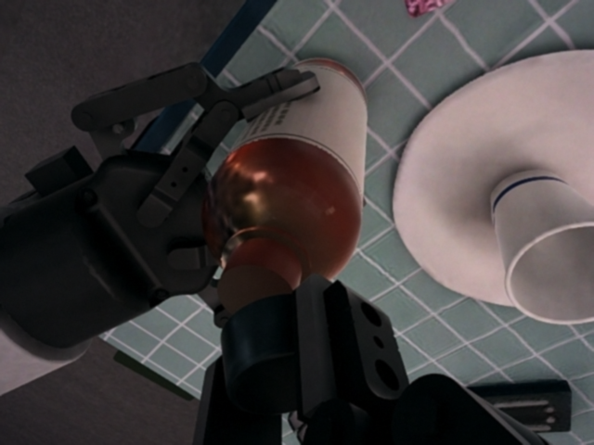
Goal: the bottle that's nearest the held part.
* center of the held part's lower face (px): (277, 330)
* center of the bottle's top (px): (255, 296)
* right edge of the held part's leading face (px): (329, 328)
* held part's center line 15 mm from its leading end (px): (288, 381)
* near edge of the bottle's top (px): (263, 266)
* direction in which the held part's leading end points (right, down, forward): [-0.21, -0.64, 0.74]
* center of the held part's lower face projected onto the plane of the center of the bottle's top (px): (288, 288)

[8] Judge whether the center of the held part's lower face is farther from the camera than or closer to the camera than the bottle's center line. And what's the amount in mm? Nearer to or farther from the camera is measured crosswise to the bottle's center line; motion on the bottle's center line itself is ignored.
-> closer, 7.2 mm

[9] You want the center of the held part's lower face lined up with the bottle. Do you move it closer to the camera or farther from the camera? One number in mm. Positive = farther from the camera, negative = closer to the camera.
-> 7.2

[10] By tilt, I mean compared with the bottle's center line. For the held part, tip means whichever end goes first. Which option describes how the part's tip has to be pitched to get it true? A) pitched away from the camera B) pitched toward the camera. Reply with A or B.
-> A

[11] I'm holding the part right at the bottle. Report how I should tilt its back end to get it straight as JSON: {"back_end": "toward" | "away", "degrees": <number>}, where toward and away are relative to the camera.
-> {"back_end": "toward", "degrees": 3}
